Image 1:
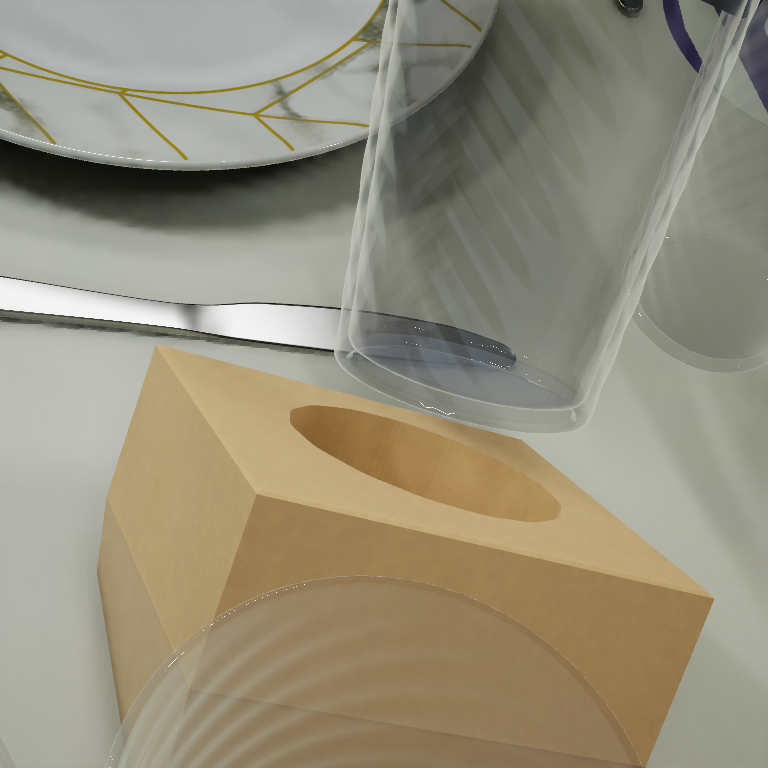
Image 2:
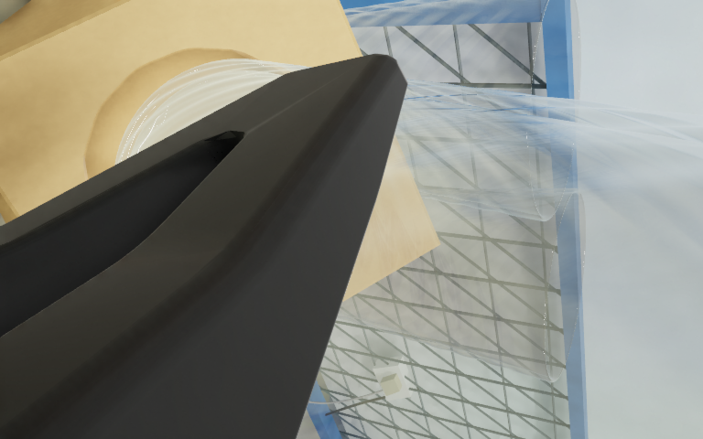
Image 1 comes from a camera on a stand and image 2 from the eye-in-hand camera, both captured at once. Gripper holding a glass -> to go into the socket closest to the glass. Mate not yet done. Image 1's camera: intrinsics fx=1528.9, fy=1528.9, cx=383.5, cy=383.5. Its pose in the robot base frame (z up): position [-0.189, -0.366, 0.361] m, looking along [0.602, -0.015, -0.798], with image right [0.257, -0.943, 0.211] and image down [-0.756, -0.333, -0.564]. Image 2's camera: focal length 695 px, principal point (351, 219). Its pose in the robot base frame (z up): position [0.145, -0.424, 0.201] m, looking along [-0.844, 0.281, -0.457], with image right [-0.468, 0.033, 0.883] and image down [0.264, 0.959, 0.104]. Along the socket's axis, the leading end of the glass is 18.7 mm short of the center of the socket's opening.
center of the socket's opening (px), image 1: (425, 460)
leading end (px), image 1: (461, 387)
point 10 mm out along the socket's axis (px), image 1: (441, 419)
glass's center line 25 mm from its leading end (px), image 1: (491, 277)
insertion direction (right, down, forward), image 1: [-0.33, 0.93, 0.18]
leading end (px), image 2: (237, 178)
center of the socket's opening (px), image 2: (212, 171)
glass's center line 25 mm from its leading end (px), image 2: (268, 211)
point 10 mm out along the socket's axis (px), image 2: (219, 179)
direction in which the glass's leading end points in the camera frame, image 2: [-0.40, -0.33, 0.86]
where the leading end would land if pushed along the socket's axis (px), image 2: (224, 164)
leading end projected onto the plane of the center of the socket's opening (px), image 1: (432, 466)

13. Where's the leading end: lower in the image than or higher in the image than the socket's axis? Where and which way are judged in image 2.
higher

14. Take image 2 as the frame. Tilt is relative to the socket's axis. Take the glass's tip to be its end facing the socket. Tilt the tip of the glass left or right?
Right

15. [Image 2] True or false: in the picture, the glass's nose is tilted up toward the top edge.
True

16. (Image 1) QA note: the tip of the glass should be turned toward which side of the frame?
Left

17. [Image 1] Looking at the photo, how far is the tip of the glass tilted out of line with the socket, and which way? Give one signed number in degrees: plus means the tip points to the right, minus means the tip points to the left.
5°

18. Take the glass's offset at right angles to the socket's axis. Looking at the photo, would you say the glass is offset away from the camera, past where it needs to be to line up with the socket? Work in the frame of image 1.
No

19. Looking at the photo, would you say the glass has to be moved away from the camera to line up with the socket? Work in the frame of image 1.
Yes
